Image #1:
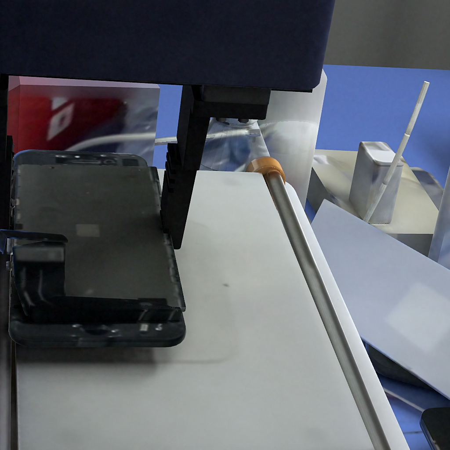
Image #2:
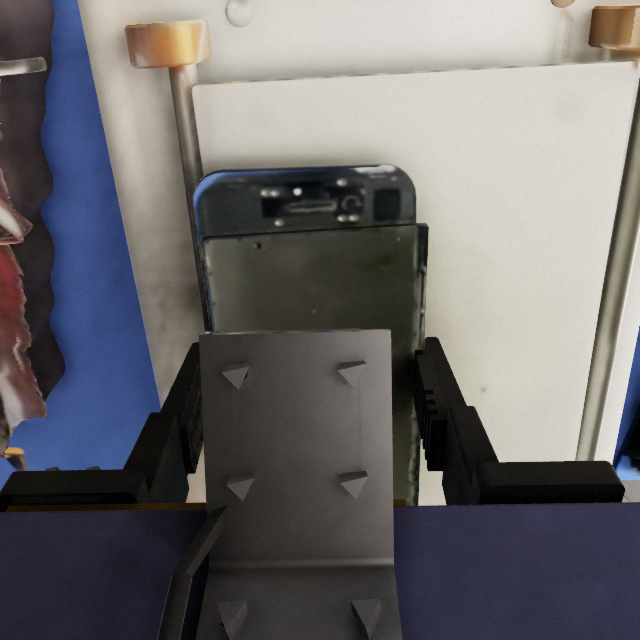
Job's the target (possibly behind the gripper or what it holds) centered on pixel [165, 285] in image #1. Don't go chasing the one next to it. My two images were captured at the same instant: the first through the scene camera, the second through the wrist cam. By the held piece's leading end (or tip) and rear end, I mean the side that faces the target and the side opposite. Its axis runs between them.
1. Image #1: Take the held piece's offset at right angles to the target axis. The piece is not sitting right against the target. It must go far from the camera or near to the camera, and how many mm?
Near to the camera, by 8.6 mm.

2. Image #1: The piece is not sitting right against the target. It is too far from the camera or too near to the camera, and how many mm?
Too far from the camera, by 8.6 mm.

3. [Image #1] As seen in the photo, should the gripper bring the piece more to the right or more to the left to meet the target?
It should bring it more to the right.

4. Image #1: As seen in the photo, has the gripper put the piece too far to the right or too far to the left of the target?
It has put it too far to the left.

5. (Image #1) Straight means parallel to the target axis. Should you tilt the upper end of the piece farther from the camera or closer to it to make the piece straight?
farther
